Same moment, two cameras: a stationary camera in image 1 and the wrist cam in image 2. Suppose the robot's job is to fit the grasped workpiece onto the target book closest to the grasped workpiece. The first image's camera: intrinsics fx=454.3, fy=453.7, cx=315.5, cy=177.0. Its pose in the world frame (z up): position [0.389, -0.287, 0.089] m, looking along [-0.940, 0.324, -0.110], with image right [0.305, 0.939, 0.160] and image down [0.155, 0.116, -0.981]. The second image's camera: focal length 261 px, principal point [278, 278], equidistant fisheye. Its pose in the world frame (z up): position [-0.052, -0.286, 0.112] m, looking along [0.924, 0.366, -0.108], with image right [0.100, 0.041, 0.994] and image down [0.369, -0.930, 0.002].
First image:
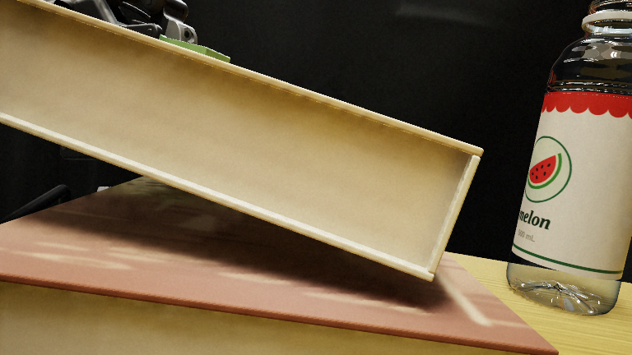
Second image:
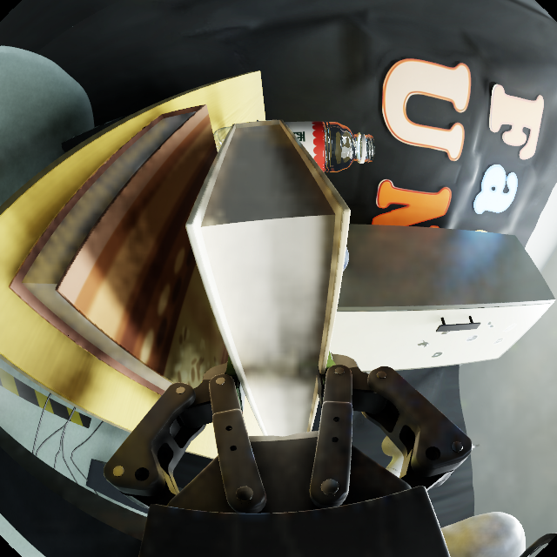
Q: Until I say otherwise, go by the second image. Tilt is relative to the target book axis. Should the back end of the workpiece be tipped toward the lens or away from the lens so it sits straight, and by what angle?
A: Toward the lens, 7°

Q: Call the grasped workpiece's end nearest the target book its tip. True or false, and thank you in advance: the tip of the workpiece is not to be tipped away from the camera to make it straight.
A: False

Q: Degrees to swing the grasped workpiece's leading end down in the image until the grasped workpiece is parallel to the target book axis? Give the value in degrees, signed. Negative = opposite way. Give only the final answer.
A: -6

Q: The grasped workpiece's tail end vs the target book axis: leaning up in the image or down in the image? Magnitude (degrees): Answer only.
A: Up, 6°

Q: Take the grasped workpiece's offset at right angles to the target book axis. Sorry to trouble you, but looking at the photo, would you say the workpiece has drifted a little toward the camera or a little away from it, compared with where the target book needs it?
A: toward

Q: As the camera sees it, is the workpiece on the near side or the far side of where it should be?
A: the near side

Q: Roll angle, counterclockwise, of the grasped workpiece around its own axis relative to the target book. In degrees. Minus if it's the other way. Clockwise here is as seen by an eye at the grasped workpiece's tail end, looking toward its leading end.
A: -10

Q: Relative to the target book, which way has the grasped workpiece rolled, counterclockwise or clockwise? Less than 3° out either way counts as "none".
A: Clockwise
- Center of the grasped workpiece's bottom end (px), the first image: [265, 158]
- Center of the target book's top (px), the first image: [272, 208]
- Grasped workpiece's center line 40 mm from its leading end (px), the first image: [287, 89]
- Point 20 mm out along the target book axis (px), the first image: [277, 172]
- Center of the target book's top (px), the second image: [221, 300]
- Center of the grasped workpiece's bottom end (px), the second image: [248, 304]
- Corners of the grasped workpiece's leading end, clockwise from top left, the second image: [232, 123], [259, 318], [268, 445], [184, 225]
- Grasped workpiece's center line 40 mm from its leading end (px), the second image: [299, 299]
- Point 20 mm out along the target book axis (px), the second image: [244, 301]
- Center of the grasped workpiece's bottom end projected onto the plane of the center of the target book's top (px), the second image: [216, 303]
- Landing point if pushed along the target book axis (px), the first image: [258, 203]

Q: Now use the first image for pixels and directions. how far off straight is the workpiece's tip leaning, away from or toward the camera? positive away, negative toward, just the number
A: +3°

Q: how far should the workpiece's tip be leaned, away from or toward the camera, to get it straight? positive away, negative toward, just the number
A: -3°
